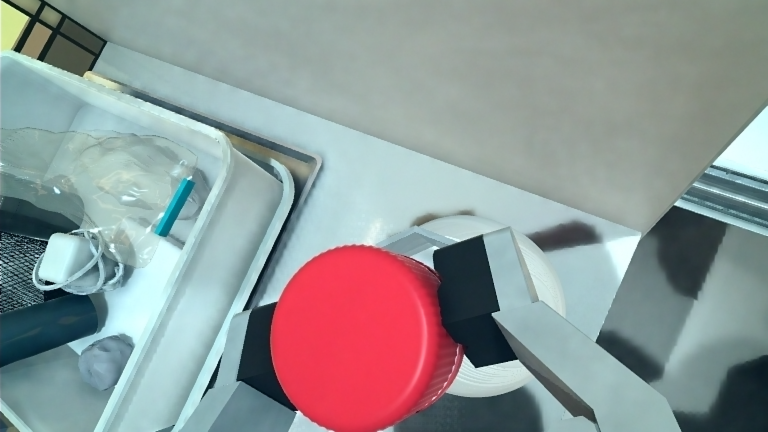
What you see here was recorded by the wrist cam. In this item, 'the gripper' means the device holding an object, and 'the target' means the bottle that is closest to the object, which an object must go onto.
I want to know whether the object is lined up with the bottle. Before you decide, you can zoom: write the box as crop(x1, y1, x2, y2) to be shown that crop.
crop(180, 62, 550, 432)
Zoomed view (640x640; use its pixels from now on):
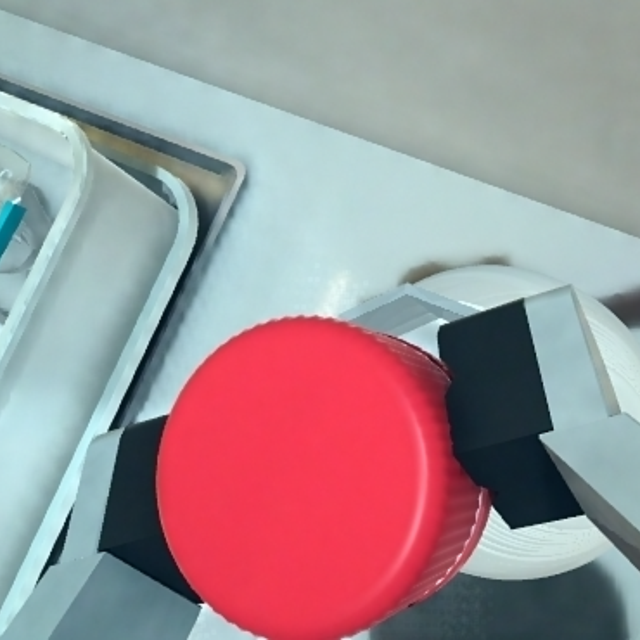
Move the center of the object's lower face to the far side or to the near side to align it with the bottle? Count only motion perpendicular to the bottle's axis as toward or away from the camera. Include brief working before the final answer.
Leading end at (362,467), bottle at (405,385)
Gap along the axis ≈ 3.9 mm
Pushed straight on, it lands at (372,467)
Its miss has a component of 20.9 px to the far side
Scale that way ≈ 7.71 px/mm
Offset = 20.9 / 7.71 = 2.7 mm
Answer: near side
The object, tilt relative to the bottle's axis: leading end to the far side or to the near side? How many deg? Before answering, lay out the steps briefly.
Leading end at (362,467)
20 mm back along its center line: (292,472)
If it were straight, that would be at (292,467)
The difference has a component of 0.4 px to the near side
At about 9.6 px/mm, that's 0.4 / 9.6 = 0.0 mm
Its rear end leans asin(0.0 / 20) = 0° that way
Answer: 0°
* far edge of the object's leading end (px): (245,446)
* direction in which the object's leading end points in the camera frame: [0.34, 0.21, 0.91]
